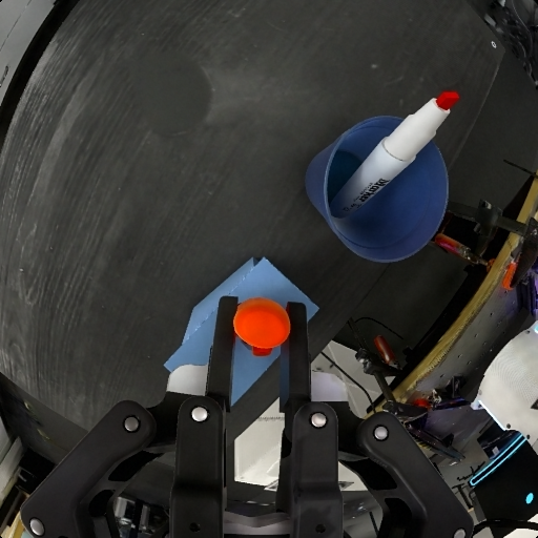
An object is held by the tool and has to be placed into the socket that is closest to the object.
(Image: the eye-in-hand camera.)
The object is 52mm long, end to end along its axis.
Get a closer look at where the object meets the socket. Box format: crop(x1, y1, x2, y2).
crop(200, 250, 320, 370)
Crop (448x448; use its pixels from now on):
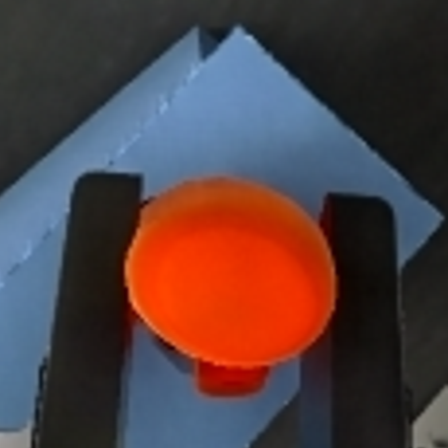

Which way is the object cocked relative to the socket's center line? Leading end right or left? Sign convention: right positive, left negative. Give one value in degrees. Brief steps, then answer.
Leading end at [217, 247]
50 mm back along its center line: [238, 301]
If it were straight, that would be at [290, 262]
The difference has a component of 51.4 px left
At about 12.41 px/mm, that's 51.4 / 12.41 = 4.1 mm
Its tail end leans asin(4.1 / 50) = 5° that way, so its leading end points right
=> +5

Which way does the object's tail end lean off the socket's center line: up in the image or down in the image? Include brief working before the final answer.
Leading end at [217, 247]
50 mm back along its center line: [238, 301]
If it were straight, that would be at [290, 262]
The difference has a component of 37.9 px down in the image
At about 12.57 px/mm, that's 37.9 / 12.57 = 3.0 mm
Its tail end leans asin(3.0 / 50) = 3° that way, so its leading end points up in the image
=> down

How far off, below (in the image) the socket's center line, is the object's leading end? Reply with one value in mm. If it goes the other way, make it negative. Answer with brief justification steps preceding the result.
Leading end at [217, 247], socket at [206, 271]
Gap along the axis ≈ 1.3 mm
Pushed straight in, it lands at [215, 247]
Its miss has a component of 23.4 px up in the image
Scale that way ≈ 7.6 px/mm
Offset = 23.4 / 7.6 = 3.1 mm
=> -3.1

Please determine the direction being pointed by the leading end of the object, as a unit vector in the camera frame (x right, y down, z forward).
[-0.08, 0.10, 0.99]

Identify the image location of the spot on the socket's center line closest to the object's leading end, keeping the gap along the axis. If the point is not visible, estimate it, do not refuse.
[207, 271]
